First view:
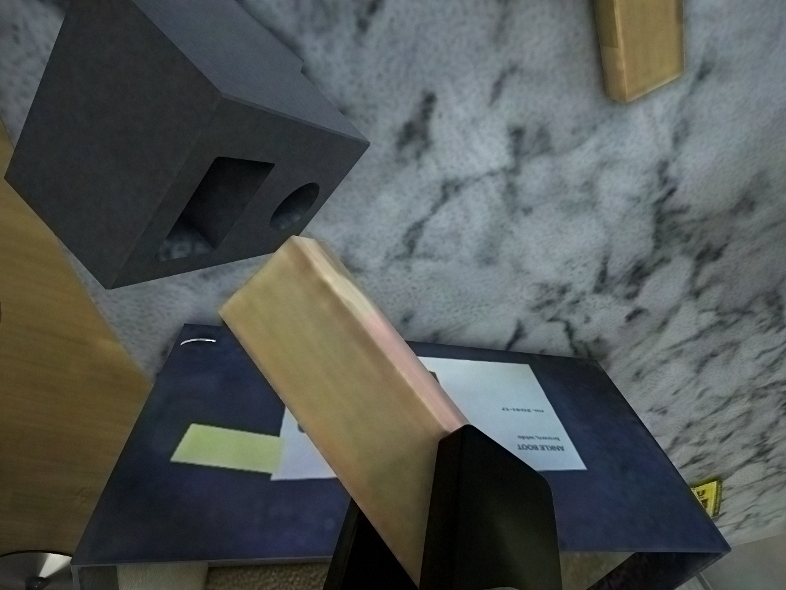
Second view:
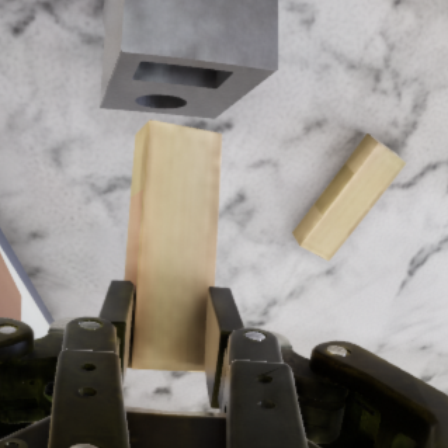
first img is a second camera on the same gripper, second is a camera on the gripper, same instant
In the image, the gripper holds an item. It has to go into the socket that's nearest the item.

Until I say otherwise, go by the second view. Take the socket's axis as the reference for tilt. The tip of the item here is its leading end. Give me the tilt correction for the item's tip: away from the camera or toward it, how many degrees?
Toward the camera, 7°

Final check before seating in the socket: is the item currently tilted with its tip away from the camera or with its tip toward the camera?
It is tilted with its tip 7° away from the camera.

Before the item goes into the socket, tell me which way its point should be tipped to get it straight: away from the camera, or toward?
Toward

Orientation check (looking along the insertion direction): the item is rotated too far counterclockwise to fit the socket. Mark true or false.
False

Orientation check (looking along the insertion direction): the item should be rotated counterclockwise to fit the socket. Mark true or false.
True

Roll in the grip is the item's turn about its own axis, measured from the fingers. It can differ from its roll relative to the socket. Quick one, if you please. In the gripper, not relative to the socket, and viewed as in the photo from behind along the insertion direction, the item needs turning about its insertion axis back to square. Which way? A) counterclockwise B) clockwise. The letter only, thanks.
A

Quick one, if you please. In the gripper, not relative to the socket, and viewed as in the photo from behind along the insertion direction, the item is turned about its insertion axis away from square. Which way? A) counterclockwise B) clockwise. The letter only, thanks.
B

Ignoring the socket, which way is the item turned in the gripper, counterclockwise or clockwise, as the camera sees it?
It's turned clockwise in the gripper.
